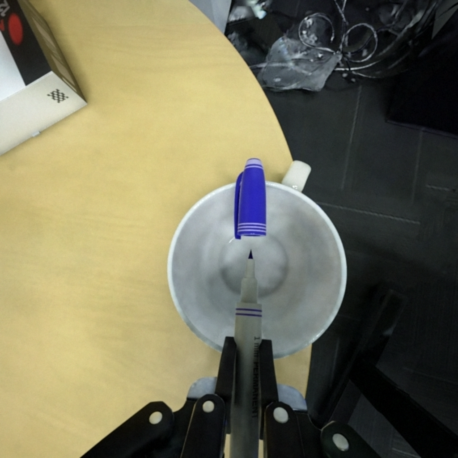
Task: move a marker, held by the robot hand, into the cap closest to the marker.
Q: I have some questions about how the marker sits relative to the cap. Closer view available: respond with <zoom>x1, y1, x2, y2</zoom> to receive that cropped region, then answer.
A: <zoom>200, 200, 300, 300</zoom>
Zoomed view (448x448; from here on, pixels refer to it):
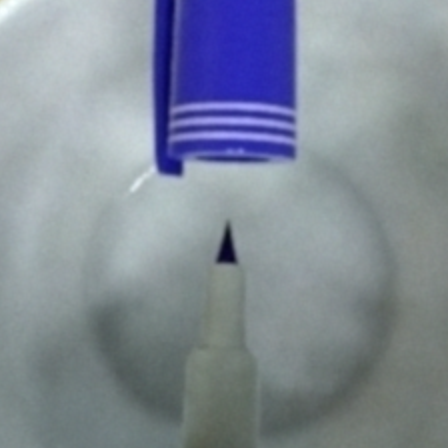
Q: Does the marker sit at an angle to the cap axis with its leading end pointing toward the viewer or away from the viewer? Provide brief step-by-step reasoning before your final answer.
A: If it were straight, the marker would be seen about 88° from end-on
It's seen about 72° from end-on
Its rear end leans 88 - 72 = 16° toward the viewer, so its leading end points away from the viewer
Final answer: away
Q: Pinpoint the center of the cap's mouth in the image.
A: (232, 158)
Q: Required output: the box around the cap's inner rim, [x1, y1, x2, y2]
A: [193, 154, 270, 162]
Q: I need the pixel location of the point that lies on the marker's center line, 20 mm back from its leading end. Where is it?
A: (223, 352)
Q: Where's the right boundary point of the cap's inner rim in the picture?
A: (271, 160)
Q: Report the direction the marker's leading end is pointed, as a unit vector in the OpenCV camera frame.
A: [0.07, -0.92, 0.38]
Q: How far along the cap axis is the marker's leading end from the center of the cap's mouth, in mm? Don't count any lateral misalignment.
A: 7.9 mm
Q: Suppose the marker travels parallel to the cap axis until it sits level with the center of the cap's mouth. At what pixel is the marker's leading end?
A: (229, 162)
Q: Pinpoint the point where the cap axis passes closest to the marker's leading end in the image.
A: (230, 214)
